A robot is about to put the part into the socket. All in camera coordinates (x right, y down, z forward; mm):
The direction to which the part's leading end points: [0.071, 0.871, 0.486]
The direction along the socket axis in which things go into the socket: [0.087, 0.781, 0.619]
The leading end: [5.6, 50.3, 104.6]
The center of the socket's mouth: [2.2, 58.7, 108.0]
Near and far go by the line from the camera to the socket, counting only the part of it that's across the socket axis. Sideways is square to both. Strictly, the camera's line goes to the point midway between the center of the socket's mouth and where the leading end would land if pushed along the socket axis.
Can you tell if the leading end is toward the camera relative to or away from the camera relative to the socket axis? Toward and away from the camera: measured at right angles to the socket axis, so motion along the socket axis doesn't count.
away

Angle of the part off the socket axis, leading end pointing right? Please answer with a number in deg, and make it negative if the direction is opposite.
-1.9

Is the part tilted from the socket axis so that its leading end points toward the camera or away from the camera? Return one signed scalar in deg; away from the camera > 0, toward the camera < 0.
-9.0

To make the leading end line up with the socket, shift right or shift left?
left
